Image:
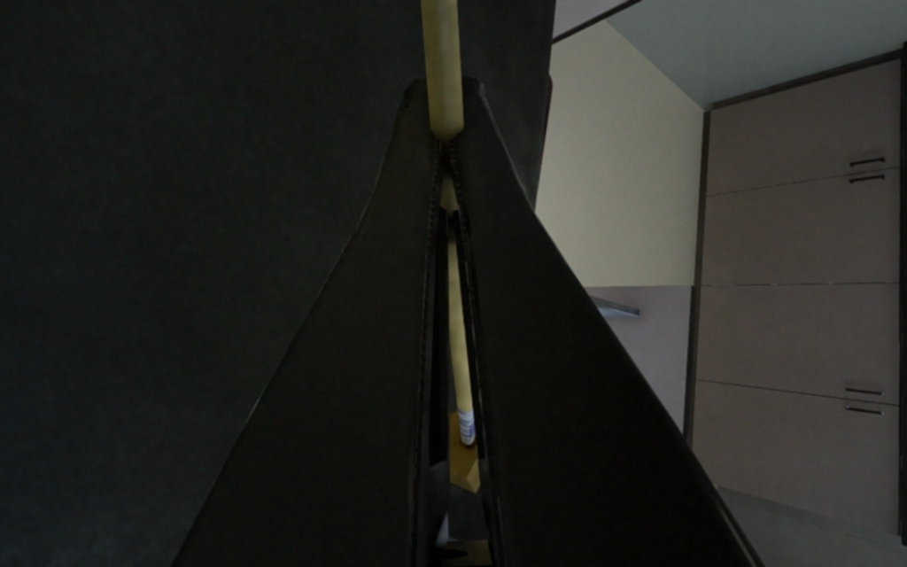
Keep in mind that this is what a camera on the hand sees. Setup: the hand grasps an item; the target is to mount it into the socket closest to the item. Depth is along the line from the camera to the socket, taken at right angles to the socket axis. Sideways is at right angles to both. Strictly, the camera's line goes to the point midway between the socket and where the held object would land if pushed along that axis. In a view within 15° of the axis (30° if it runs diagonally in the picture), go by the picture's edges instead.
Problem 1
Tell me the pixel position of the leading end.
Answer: (467, 438)
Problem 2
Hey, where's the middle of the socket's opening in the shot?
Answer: (468, 440)
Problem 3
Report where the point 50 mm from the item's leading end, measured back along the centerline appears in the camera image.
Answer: (466, 415)
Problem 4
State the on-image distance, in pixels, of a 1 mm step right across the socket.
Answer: 1.9
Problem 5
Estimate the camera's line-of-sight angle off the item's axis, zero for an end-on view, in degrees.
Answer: 11 deg
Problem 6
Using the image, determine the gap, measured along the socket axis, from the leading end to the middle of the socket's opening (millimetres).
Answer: 2.6 mm
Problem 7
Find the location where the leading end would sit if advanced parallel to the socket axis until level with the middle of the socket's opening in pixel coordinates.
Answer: (468, 439)
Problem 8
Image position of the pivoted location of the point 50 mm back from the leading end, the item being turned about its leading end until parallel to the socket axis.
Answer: (455, 409)
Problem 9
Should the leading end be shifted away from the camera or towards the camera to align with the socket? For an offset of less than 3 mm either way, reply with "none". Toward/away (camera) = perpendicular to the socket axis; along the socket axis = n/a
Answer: none
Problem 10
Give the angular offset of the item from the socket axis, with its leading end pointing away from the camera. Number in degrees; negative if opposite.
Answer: 6
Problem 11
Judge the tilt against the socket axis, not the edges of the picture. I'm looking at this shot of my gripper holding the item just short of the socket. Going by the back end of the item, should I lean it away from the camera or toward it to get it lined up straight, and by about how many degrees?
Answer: Away from the camera, 6°
